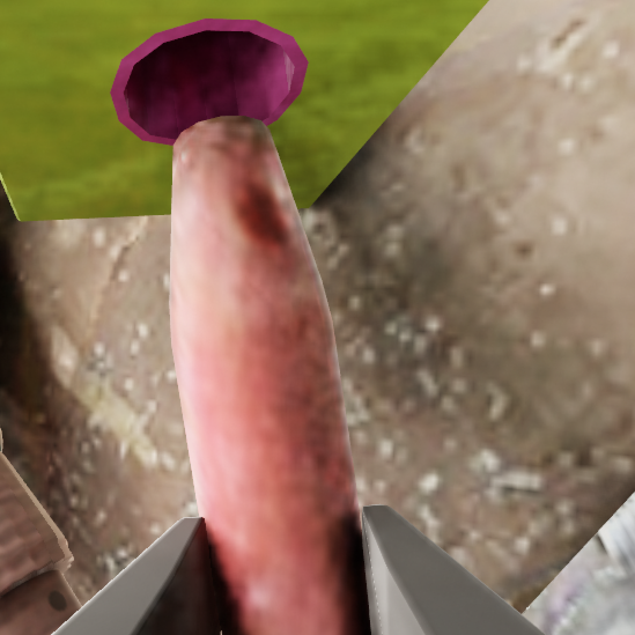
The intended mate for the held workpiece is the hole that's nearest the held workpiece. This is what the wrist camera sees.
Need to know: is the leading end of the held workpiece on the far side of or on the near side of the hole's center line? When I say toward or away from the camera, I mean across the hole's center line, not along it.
far side
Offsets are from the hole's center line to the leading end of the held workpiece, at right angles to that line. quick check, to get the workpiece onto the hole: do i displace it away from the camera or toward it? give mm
toward the camera, 2.3 mm
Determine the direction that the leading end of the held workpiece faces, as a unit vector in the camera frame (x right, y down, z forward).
[-0.14, -0.99, 0.04]
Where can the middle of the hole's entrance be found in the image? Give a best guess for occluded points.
[208, 94]
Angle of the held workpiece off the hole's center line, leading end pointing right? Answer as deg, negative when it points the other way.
-1
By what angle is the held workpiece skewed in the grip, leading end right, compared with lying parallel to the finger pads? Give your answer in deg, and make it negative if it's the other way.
-3
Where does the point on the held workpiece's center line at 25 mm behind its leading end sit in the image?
[248, 339]
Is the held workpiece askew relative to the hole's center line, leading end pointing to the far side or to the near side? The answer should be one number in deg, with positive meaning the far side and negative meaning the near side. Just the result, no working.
-1
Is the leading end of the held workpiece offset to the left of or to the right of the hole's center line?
right
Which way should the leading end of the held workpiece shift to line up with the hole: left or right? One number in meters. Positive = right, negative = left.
-0.0007
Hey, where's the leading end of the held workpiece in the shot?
[220, 144]
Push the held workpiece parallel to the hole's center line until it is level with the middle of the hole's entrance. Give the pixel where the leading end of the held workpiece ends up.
[215, 104]
